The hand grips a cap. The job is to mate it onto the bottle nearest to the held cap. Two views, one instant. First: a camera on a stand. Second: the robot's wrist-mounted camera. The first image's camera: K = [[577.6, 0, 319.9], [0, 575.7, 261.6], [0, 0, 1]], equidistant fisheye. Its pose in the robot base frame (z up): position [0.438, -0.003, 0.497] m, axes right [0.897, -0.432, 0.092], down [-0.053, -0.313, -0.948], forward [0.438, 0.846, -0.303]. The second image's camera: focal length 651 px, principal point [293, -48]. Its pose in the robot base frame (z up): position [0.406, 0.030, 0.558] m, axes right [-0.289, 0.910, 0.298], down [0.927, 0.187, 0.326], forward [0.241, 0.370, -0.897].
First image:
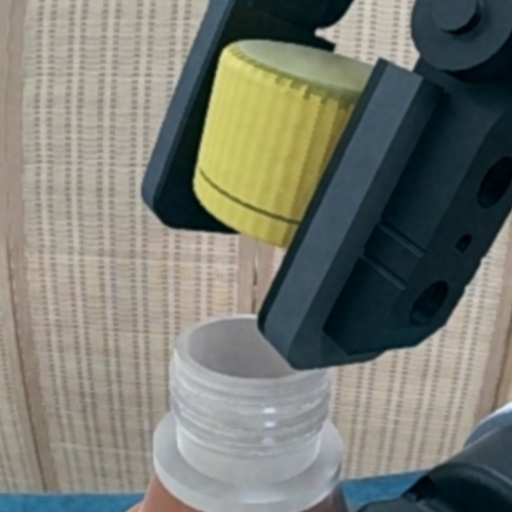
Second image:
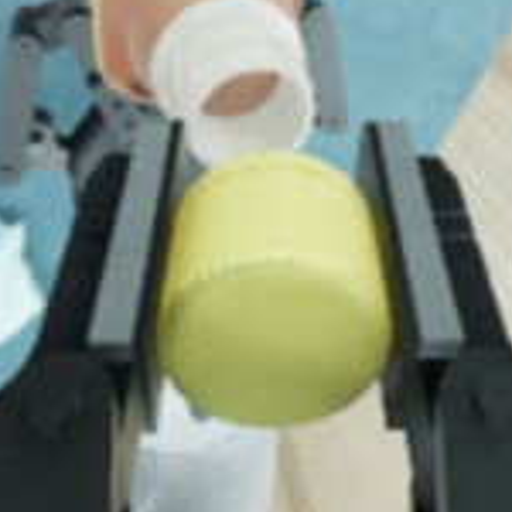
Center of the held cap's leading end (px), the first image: [295, 204]
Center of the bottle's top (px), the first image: [252, 345]
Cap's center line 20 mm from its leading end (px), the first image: [331, 76]
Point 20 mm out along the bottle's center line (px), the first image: [260, 224]
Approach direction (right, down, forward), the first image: [-0.09, 0.95, 0.30]
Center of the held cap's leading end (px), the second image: [273, 230]
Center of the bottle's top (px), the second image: [252, 121]
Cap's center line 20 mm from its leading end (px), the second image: [275, 344]
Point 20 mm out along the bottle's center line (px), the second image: [282, 190]
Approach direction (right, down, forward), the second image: [-0.30, -0.33, 0.90]
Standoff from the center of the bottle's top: 23.3 mm
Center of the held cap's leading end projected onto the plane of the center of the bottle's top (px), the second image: [240, 143]
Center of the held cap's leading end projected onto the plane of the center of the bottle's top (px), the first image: [284, 345]
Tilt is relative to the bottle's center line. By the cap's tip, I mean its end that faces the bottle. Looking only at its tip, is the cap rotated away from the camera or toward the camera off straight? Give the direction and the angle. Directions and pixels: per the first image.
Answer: Away from the camera, 11.8°
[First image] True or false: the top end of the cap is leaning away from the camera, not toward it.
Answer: False
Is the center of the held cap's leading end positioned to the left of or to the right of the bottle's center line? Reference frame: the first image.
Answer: Right
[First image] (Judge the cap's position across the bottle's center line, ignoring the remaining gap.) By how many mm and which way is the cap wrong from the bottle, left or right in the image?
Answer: 5.1 mm right
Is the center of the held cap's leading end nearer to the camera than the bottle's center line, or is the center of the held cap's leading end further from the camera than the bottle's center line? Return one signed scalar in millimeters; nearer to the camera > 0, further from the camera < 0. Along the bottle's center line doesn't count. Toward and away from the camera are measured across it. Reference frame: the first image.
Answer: -0.9
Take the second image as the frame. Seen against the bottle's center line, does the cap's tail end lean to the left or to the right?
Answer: Left
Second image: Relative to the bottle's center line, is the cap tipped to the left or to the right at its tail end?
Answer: Left
